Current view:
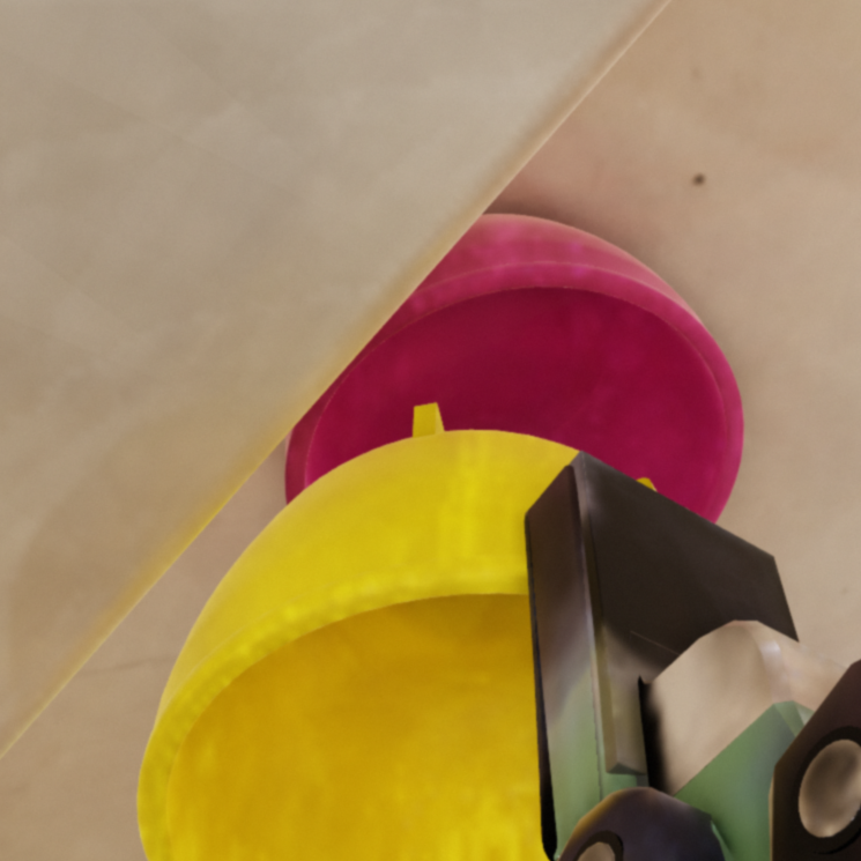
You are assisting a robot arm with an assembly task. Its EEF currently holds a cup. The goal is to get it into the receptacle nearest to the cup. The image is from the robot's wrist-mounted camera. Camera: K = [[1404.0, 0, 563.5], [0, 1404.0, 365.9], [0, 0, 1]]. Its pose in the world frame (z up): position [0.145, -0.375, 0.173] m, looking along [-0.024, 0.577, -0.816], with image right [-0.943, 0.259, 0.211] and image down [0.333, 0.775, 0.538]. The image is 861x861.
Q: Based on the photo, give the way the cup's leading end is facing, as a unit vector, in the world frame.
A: [-0.12, 0.03, -0.99]
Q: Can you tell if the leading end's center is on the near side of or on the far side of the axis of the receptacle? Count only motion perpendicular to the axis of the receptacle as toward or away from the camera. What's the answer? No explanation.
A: near side
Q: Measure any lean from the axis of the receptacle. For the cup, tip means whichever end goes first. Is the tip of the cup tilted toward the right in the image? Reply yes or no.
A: yes
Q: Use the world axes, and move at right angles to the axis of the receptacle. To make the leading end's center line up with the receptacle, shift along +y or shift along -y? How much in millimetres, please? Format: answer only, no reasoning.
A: 9.4 mm +y
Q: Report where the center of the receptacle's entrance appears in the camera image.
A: (522, 475)
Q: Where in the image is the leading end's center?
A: (468, 564)
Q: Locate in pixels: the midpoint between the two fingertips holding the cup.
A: (457, 707)
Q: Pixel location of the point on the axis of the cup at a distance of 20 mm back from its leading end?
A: (474, 702)
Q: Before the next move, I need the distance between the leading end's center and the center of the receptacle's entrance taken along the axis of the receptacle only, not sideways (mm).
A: 23.2
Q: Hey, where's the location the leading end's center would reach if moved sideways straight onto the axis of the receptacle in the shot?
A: (561, 598)
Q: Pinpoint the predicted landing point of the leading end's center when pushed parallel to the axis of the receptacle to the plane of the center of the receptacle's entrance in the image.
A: (439, 441)
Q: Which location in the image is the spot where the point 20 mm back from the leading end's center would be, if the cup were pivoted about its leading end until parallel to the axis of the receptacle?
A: (500, 699)
